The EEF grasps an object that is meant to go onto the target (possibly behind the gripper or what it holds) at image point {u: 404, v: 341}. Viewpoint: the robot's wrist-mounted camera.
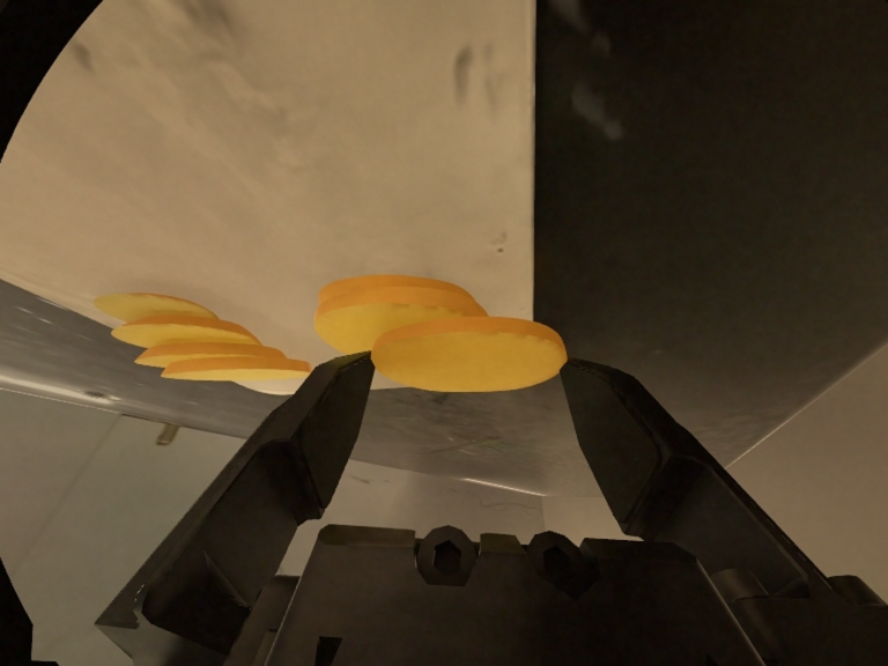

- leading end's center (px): (466, 355)
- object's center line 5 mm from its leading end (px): (466, 366)
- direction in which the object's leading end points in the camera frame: [0.03, -0.84, 0.54]
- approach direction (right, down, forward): [0.04, -0.84, 0.54]
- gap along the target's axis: 5.4 mm
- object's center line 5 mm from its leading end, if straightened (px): (466, 366)
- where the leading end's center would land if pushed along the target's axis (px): (466, 343)
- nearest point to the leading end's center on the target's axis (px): (402, 352)
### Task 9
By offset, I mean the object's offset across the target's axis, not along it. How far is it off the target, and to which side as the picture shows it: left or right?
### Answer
25.3 mm to the right
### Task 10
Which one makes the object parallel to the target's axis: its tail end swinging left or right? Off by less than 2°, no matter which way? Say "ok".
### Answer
ok
